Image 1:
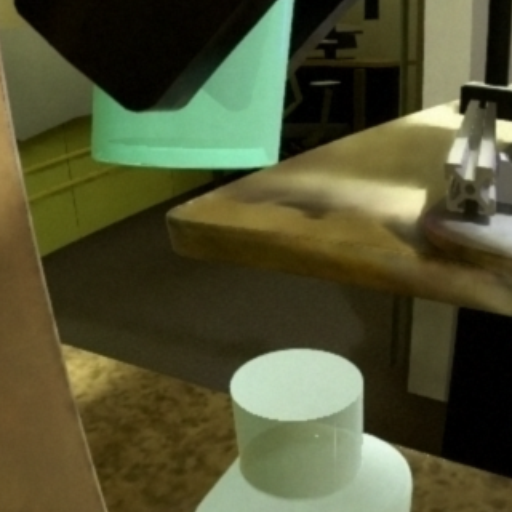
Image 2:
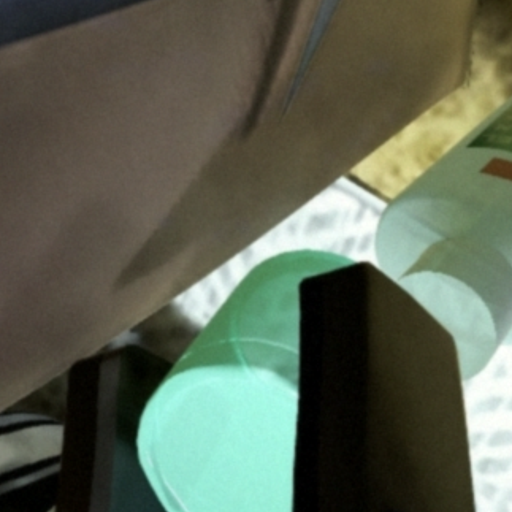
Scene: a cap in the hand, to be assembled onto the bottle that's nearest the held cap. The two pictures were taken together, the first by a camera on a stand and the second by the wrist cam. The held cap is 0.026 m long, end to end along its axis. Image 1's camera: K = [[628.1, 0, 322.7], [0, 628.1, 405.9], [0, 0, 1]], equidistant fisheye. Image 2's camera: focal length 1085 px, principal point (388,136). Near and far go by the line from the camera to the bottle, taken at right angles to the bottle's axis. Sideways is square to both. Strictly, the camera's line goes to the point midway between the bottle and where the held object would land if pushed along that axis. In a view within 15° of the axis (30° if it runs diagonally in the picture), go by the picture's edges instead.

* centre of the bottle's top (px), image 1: (296,381)
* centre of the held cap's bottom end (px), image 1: (184,159)
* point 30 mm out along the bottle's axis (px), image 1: (287,153)
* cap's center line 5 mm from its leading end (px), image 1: (187,118)
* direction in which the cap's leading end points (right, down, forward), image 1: [-0.10, 0.88, 0.46]
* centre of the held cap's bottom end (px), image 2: (319,335)
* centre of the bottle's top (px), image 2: (436,328)
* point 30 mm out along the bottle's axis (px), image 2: (349,442)
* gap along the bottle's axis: 29.0 mm
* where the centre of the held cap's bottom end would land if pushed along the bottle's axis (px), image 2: (410,241)
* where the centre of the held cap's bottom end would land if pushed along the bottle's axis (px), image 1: (207,365)

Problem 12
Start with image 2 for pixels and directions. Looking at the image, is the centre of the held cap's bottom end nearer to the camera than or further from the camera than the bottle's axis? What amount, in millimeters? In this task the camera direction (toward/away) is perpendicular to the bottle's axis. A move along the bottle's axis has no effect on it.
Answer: 8.1 mm nearer

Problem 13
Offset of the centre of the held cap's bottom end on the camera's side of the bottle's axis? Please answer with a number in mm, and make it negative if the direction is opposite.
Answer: 8.1

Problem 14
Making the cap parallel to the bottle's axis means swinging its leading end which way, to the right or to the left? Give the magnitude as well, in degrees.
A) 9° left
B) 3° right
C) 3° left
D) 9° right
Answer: D

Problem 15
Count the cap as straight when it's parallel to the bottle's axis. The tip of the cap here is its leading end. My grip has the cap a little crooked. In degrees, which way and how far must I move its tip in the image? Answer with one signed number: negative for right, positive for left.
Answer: -9°

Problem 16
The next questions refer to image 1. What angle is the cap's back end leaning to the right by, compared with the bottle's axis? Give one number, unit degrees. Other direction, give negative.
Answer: 8

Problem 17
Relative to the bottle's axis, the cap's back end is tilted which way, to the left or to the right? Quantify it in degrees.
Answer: 8° right

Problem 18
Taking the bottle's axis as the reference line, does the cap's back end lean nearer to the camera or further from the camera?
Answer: further

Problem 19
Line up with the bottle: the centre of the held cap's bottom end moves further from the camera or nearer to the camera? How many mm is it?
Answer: 6.3 mm nearer
